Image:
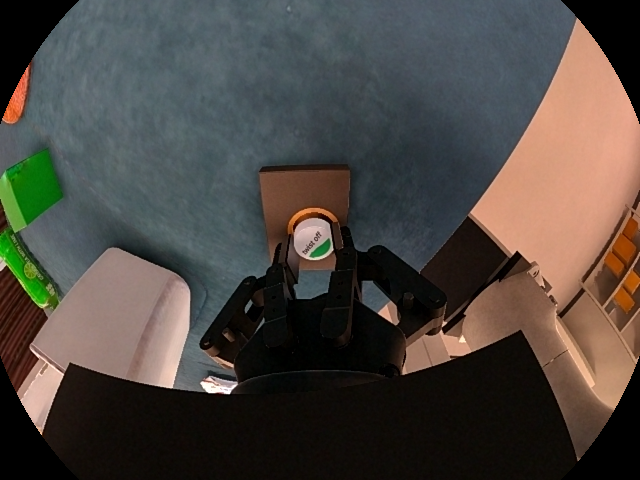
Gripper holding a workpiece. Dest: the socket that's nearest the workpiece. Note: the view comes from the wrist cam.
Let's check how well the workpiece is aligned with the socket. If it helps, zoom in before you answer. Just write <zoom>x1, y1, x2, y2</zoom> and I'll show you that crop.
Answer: <zoom>260, 190, 360, 290</zoom>
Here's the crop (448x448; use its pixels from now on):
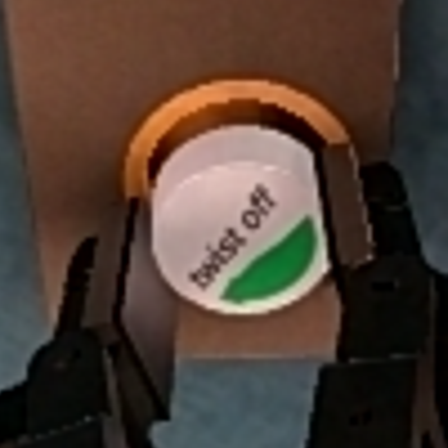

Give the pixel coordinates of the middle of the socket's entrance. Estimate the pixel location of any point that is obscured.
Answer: x=241, y=186

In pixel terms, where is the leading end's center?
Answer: x=242, y=204

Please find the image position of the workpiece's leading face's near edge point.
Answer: x=239, y=125

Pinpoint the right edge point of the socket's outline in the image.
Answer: x=337, y=182

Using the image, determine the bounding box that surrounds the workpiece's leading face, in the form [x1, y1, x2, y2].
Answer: [152, 125, 332, 276]

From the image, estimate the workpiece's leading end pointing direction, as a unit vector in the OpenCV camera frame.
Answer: [-0.03, -0.56, 0.83]

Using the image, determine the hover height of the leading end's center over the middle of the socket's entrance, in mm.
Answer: 3 mm

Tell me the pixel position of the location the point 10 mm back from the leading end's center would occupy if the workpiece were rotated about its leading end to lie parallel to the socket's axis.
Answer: x=243, y=235

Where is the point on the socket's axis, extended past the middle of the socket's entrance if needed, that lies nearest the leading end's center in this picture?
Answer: x=241, y=195

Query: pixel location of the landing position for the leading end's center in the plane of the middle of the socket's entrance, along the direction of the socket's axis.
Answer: x=242, y=195

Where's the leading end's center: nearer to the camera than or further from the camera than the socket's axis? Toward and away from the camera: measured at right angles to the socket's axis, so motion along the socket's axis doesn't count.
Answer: Further

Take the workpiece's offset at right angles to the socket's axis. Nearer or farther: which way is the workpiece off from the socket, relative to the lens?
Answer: Farther
